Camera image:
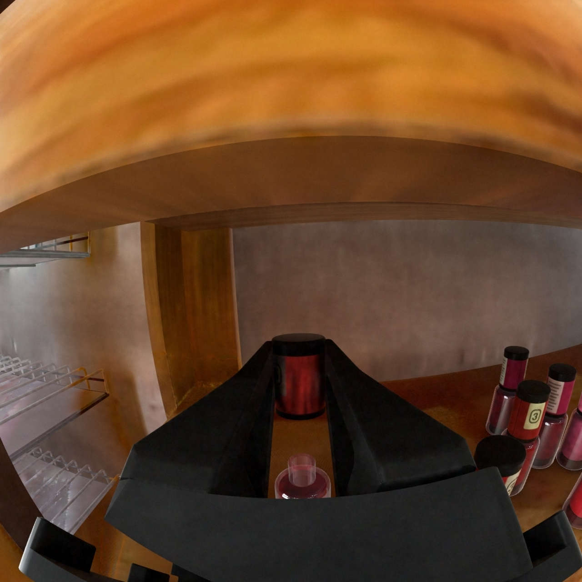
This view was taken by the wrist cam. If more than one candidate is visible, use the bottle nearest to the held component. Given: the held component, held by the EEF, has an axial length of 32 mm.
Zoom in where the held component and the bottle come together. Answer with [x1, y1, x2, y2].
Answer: [250, 270, 460, 480]
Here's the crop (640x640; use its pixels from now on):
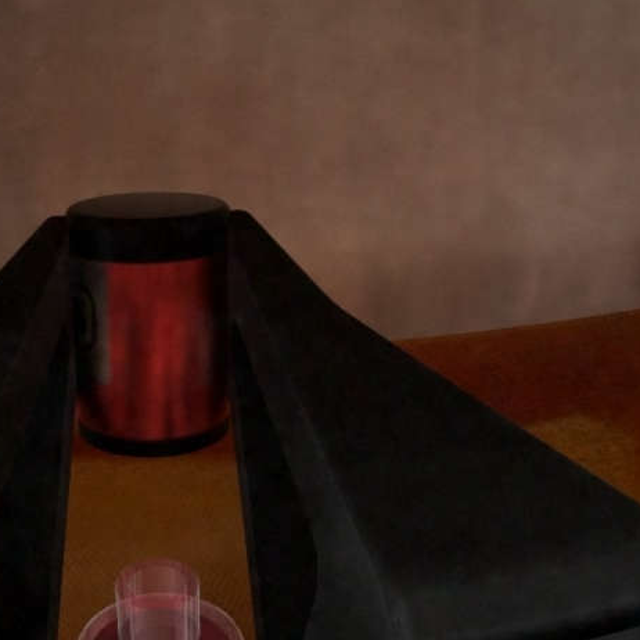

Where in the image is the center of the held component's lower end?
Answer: (153, 423)

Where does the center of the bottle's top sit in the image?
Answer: (157, 583)

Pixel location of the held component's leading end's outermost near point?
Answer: (155, 457)

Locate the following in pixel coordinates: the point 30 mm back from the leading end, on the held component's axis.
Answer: (147, 217)

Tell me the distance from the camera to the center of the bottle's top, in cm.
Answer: 14.2 cm

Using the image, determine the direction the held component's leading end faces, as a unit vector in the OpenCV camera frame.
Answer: [0.03, 1.00, 0.01]

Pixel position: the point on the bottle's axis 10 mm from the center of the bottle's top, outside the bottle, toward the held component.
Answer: (155, 534)

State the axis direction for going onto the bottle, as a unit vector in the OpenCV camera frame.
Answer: [0.05, 0.99, 0.10]

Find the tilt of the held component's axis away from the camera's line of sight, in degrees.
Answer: 65.5°

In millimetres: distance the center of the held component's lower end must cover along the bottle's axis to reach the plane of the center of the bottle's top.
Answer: 30 mm

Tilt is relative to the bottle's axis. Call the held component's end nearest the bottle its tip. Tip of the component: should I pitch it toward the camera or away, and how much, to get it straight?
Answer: Away, 5.1°
